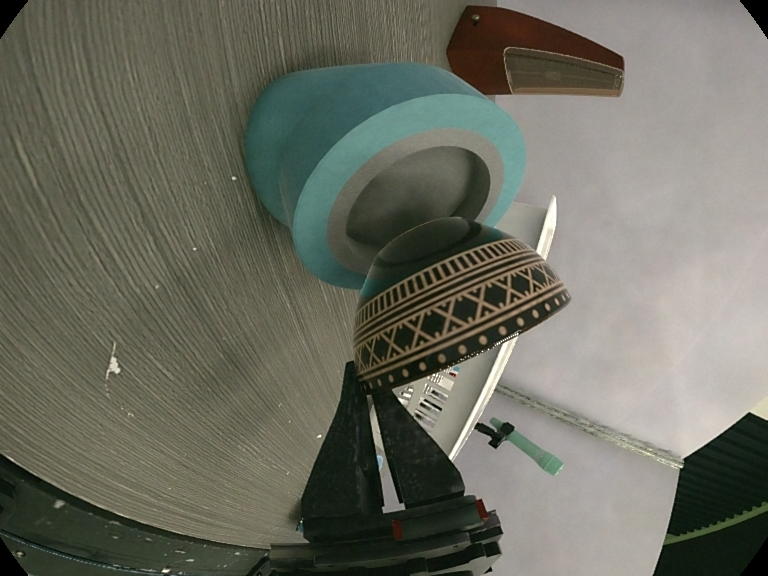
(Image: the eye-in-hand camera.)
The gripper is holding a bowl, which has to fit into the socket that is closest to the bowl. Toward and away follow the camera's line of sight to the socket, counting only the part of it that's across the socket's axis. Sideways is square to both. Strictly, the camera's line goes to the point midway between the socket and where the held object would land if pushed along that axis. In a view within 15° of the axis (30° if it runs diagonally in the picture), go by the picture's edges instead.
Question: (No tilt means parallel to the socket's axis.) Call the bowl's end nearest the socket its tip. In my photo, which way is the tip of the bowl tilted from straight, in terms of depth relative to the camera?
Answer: Toward the camera
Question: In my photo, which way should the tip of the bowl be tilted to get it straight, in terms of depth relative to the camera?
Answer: Away from the camera
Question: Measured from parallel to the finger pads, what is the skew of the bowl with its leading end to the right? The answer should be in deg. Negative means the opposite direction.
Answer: -11.1
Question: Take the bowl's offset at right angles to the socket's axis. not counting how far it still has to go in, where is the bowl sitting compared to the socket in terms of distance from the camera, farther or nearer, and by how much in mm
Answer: farther, 10.0 mm
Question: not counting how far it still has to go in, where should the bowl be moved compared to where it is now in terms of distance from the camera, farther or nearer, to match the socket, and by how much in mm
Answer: nearer, 10.0 mm
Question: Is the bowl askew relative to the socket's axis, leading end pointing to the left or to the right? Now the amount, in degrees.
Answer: Right, 5.4 deg
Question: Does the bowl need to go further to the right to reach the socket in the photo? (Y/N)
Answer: Y
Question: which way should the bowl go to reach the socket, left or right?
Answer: right
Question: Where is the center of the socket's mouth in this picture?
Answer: [423, 213]
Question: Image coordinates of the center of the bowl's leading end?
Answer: [420, 243]
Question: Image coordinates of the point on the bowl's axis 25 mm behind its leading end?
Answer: [440, 285]
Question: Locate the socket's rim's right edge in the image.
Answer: [489, 173]
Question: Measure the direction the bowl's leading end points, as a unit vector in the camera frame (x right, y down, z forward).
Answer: [-0.38, -0.90, 0.23]
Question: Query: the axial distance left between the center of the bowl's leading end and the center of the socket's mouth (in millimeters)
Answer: 8.2 mm
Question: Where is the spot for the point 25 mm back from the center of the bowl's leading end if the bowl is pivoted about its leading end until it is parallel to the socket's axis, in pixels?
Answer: [442, 280]
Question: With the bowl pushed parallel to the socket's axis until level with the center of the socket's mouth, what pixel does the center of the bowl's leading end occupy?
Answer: [413, 232]
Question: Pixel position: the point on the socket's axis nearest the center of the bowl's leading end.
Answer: [430, 224]
